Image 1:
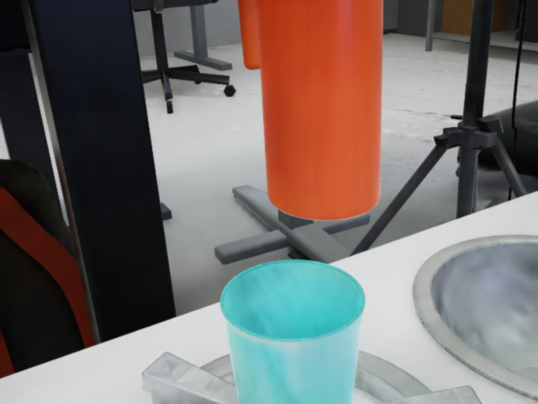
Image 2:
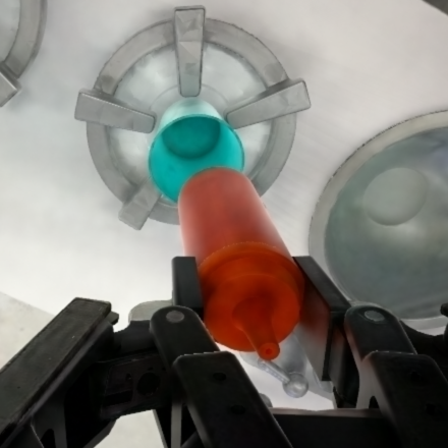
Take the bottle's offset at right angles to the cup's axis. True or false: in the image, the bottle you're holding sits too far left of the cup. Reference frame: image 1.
False
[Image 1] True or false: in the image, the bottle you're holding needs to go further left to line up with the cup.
True
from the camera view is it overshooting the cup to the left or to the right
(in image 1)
to the right
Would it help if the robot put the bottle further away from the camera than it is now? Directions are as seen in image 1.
No
